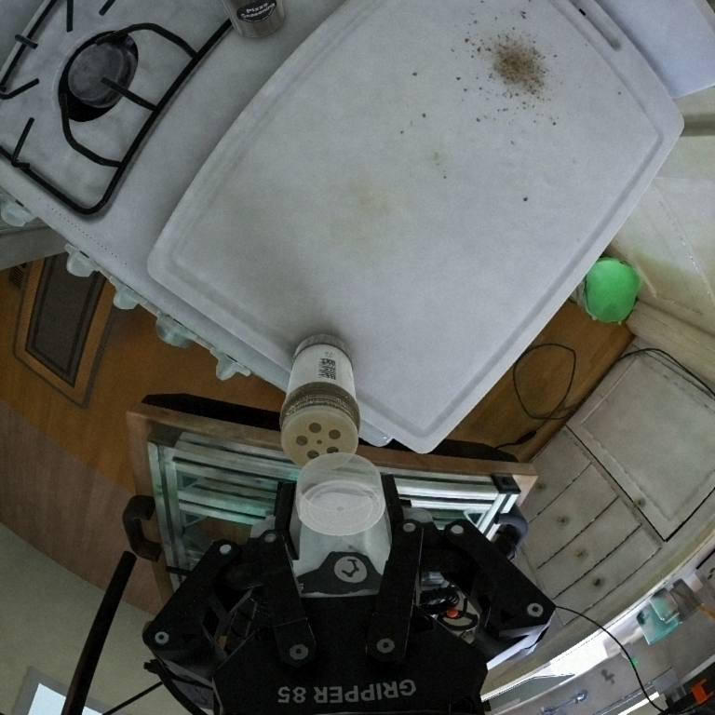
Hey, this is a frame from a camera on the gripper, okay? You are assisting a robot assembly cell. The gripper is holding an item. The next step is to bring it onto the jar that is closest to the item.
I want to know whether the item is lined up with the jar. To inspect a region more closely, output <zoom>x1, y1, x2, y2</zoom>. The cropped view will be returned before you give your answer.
<zoom>190, 390, 410, 610</zoom>
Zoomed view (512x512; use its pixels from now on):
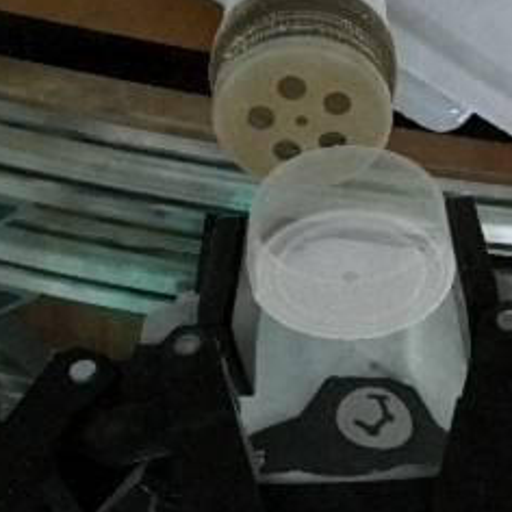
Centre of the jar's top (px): [301, 121]
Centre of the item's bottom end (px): [348, 219]
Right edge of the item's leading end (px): [446, 216]
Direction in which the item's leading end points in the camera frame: [-0.07, -0.42, 0.90]
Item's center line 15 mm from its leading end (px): [350, 268]
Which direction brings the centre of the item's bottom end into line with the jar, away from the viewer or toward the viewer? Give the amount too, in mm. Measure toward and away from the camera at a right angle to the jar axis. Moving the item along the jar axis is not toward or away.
Toward, 21.7 mm
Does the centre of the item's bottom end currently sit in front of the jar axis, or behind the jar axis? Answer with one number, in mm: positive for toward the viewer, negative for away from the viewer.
-21.7
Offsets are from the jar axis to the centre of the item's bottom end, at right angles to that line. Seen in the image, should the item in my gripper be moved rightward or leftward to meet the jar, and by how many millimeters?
Leftward, 9.6 mm
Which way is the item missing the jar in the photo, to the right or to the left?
It's missing it to the right.
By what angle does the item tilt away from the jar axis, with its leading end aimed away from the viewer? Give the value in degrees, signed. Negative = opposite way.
-3
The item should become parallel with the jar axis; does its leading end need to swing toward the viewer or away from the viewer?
Away
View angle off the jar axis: 36°
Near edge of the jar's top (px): [299, 43]
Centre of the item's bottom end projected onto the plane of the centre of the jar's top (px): [346, 196]
